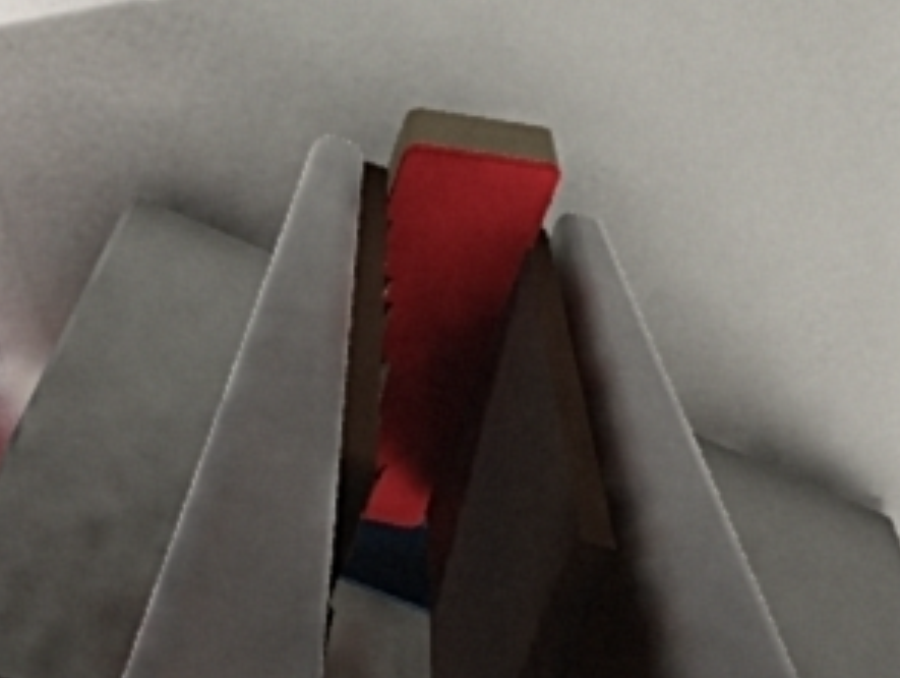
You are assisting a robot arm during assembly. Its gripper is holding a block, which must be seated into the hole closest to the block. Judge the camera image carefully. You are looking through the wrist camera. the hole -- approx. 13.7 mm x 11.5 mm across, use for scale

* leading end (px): (352, 489)
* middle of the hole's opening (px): (383, 549)
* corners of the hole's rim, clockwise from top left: (317, 483), (456, 539), (454, 620), (304, 561)
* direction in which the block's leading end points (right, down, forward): [-0.31, 0.89, 0.32]
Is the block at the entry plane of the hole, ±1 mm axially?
no
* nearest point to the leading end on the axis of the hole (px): (410, 501)
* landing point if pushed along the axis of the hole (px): (327, 538)
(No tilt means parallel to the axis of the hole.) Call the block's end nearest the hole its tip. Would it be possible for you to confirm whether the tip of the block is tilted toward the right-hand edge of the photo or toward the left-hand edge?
It is tilted toward the right-hand edge.
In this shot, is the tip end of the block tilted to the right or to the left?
It's tilted to the right.
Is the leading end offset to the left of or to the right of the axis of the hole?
left
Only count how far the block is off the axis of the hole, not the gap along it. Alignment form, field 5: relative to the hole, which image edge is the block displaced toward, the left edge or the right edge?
Left edge
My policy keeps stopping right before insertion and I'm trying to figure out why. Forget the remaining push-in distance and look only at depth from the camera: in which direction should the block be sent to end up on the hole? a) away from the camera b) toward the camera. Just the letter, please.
a
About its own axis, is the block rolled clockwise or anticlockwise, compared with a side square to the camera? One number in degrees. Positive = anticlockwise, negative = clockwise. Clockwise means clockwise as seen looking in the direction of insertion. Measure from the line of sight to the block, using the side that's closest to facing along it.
8
